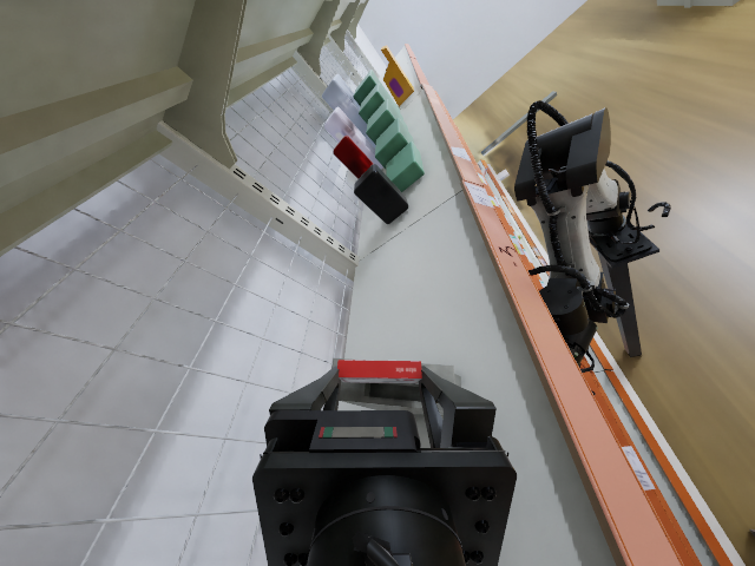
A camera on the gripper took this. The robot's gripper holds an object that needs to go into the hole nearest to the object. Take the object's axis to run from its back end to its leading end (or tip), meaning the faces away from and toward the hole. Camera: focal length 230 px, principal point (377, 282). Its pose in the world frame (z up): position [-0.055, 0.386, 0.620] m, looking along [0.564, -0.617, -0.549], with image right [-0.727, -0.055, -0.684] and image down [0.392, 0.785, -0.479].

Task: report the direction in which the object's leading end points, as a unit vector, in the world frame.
[0.67, -0.16, -0.72]
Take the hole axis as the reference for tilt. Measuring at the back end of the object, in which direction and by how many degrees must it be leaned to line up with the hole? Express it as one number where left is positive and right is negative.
+11°
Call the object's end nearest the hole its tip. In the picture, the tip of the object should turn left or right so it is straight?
right
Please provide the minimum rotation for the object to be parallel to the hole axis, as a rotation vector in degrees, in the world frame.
[1, 10, -1]
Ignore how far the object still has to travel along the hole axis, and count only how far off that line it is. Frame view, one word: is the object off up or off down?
up
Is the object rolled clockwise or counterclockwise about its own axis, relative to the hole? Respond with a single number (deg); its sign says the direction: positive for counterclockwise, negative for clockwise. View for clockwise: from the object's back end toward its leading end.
4
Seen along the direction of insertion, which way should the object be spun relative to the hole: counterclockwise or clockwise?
It should be spun clockwise.
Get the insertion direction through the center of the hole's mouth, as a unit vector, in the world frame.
[0.53, -0.16, -0.83]
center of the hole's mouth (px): (400, 391)
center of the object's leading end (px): (379, 375)
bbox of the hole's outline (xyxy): [363, 380, 438, 403]
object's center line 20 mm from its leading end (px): (379, 372)
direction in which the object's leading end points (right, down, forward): [0.01, 0.48, 0.88]
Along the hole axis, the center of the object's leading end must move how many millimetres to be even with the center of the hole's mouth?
Unclear when looking along the axis: about 0 to 15 mm. A look from the side would help.
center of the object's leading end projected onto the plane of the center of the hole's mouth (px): (380, 376)
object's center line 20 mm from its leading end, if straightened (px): (375, 371)
